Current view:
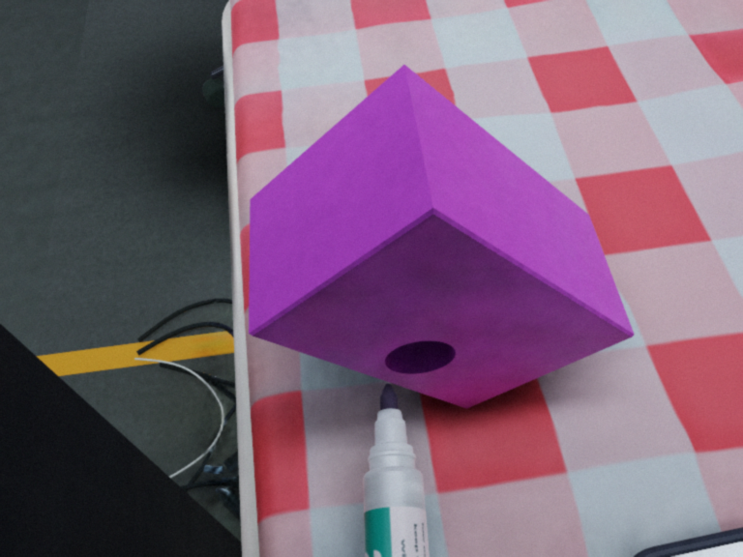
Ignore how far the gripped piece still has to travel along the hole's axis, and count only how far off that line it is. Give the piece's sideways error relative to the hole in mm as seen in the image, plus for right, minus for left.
-10.2 mm

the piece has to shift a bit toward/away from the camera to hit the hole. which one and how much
toward, 7.8 mm

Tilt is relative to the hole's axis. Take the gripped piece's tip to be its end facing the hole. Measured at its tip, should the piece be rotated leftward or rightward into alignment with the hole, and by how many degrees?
Leftward, 4.0°

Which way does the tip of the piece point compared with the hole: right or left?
Right

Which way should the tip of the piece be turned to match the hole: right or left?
Left

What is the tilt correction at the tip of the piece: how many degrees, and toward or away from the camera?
2.2° away from the camera

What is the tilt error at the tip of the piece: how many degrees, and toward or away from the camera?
2.2° toward the camera

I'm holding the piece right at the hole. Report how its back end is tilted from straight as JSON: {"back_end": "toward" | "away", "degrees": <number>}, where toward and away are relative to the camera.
{"back_end": "away", "degrees": 2.2}
